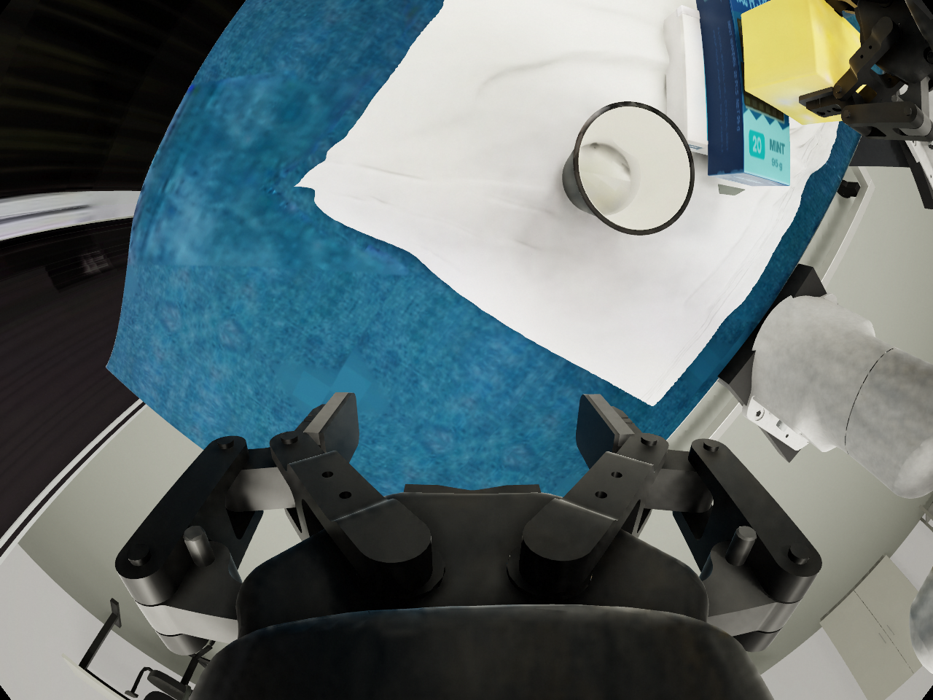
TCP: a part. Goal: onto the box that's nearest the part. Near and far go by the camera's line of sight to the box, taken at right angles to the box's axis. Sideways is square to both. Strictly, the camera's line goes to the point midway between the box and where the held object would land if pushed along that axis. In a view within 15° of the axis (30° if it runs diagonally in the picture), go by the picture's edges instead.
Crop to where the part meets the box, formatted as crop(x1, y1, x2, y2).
crop(563, 0, 933, 370)
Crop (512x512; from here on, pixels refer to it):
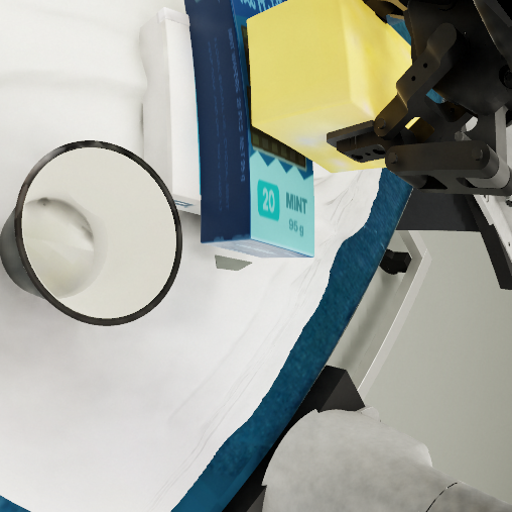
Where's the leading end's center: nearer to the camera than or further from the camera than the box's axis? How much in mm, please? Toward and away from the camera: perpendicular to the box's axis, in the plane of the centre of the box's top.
further, 0.2 mm
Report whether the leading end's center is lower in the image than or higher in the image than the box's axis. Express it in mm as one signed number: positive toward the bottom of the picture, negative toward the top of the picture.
+3.8
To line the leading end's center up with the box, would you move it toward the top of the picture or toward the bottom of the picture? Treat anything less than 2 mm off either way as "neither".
up
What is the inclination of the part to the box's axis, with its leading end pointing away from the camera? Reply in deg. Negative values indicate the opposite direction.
-4
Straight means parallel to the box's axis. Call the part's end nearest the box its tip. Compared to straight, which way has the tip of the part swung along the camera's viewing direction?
Toward the camera
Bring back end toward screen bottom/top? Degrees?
Toward screen top, 2°
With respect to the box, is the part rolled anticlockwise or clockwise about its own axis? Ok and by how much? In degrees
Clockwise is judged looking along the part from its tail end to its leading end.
clockwise, 6 degrees
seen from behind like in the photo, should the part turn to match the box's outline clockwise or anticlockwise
anticlockwise
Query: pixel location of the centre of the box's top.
(277, 94)
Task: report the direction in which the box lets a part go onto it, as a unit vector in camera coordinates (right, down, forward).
[-0.01, -0.33, 0.94]
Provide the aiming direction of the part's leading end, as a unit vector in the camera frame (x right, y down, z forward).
[-0.09, -0.32, 0.94]
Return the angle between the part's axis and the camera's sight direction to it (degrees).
53 degrees
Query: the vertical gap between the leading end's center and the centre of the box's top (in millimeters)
10.7 mm
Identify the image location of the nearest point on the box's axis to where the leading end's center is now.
(289, 90)
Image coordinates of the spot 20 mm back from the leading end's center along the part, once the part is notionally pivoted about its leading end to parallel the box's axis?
(315, 88)
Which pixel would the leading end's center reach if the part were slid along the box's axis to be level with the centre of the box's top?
(281, 100)
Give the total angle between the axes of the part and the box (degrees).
5 degrees
